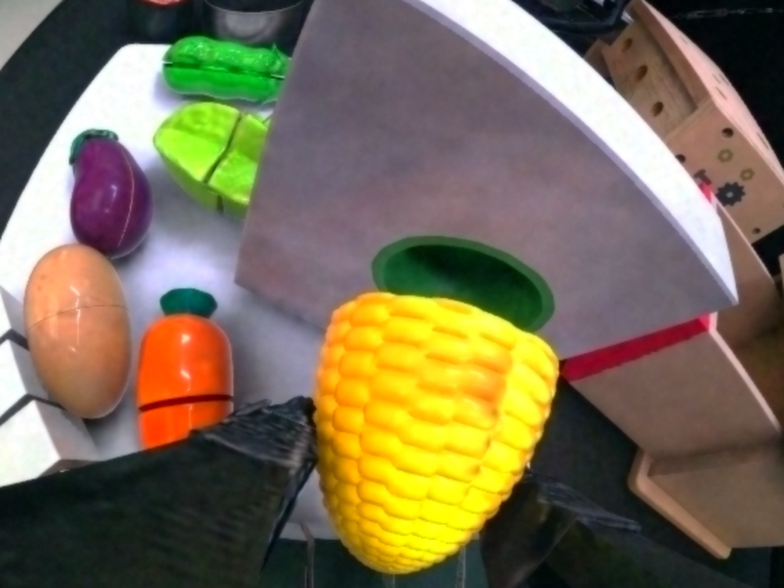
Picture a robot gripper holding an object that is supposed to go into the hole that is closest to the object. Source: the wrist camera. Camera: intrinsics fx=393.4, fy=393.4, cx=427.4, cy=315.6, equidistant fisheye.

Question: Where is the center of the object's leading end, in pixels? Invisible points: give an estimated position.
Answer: (442, 354)
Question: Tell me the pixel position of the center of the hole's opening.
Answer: (460, 296)
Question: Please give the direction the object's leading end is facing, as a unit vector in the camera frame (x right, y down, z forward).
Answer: [0.25, -0.85, 0.46]
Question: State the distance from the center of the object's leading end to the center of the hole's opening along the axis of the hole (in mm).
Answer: 25.9 mm
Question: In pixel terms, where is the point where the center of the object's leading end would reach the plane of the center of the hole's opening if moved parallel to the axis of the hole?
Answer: (472, 243)
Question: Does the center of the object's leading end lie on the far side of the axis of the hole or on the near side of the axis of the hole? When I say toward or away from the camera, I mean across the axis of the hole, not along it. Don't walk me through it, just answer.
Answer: near side
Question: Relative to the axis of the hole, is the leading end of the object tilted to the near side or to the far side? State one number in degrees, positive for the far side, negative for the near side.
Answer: +0.6
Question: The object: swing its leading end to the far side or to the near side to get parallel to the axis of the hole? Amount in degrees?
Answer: near side, 0.6°
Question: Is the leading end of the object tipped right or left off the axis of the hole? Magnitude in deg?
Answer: left, 0.6°
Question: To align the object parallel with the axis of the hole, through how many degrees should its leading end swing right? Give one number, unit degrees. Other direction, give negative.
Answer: +0.6
